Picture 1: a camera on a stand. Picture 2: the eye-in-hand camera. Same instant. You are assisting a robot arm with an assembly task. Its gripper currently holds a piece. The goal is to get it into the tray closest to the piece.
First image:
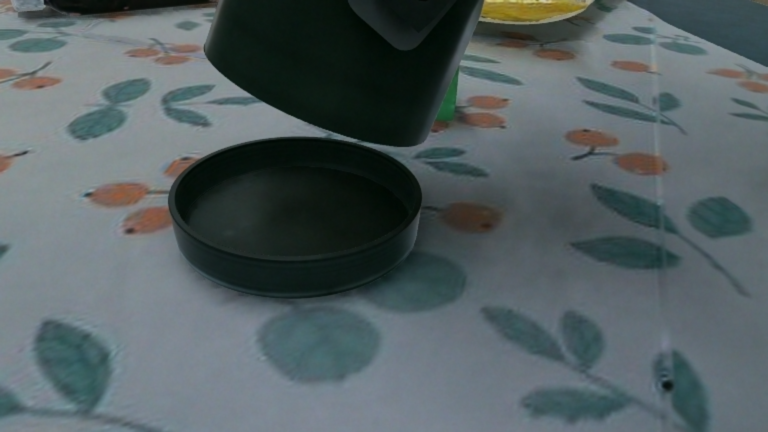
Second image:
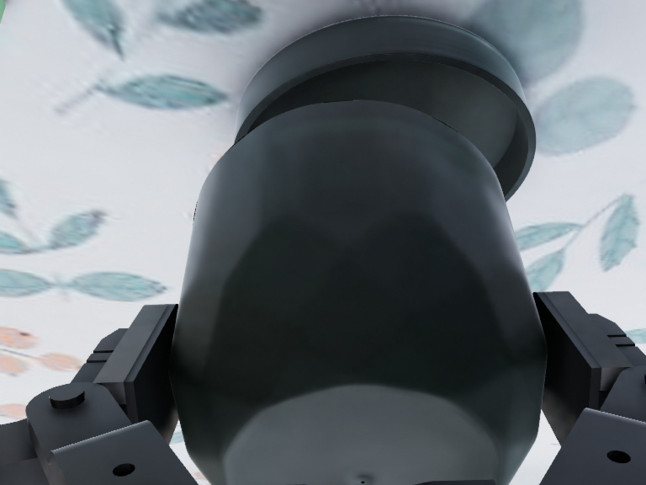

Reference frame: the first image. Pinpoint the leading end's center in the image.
(321, 87)
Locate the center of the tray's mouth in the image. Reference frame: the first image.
(298, 187)
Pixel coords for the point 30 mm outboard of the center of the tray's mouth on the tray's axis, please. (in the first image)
(296, 103)
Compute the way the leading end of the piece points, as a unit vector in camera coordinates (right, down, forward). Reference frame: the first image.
[-0.40, 0.82, 0.41]
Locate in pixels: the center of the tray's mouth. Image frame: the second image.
(382, 169)
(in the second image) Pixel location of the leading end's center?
(350, 245)
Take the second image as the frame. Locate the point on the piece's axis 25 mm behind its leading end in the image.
(354, 313)
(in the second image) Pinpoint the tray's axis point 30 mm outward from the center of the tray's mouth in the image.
(391, 260)
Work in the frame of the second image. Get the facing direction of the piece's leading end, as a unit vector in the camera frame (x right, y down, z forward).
[0.00, -0.58, 0.82]
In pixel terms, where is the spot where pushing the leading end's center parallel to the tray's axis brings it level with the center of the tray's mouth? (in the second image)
(344, 149)
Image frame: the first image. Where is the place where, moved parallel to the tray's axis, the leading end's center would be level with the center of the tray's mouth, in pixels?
(321, 171)
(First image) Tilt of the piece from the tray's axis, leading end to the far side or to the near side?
near side
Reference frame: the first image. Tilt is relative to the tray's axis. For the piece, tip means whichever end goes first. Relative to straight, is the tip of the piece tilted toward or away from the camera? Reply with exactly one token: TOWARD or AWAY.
TOWARD
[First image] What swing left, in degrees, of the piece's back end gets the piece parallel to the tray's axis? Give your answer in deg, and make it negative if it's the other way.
21
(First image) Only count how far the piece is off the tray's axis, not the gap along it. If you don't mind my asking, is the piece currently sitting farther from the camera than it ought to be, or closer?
farther
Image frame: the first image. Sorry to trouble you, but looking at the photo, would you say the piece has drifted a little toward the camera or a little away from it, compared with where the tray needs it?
away
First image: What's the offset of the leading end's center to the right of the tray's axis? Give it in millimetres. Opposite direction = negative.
8.0
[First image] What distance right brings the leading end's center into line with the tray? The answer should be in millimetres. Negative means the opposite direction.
-8.0
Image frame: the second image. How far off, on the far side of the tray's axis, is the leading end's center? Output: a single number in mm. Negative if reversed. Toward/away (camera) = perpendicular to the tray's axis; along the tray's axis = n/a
-9.7
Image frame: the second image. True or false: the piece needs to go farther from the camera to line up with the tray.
True
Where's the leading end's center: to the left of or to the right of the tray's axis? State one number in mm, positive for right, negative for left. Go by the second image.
-9.9
